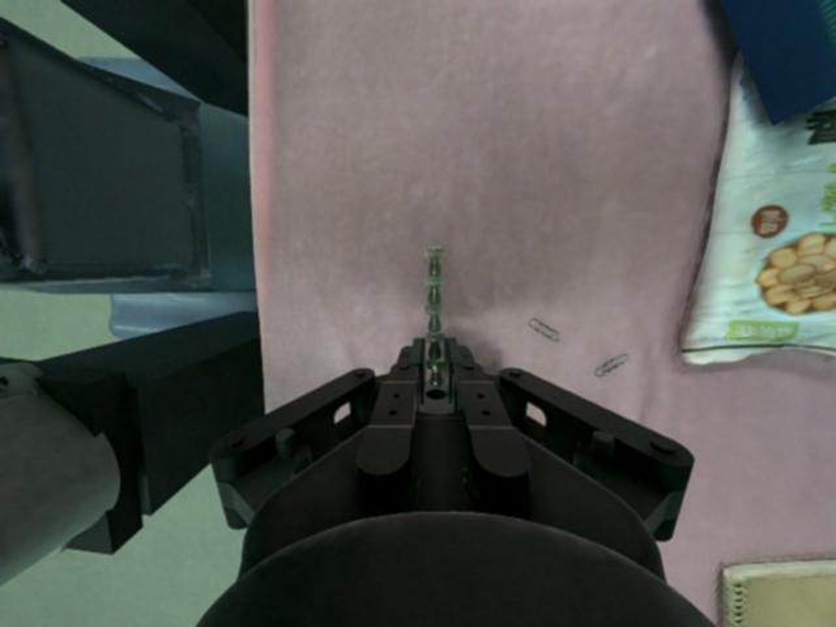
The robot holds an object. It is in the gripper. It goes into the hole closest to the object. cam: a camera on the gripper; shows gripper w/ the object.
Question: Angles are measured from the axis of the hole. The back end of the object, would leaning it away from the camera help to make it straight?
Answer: No
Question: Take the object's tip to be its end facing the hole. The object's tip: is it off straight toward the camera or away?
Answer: Toward, by 7°.
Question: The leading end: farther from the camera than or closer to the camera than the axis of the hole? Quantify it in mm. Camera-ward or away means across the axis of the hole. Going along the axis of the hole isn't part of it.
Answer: 3.8 mm closer
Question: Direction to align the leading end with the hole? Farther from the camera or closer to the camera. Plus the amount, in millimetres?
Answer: 3.8 mm farther
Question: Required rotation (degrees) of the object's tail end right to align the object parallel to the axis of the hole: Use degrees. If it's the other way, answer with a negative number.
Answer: 0
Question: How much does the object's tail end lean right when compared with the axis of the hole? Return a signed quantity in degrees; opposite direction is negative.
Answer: 0
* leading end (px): [436, 386]
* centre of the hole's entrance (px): [436, 394]
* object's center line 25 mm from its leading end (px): [435, 344]
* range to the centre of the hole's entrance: 17.3 cm
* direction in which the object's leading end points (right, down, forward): [0.02, 1.00, 0.06]
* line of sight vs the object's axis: 71 degrees
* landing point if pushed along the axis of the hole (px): [436, 397]
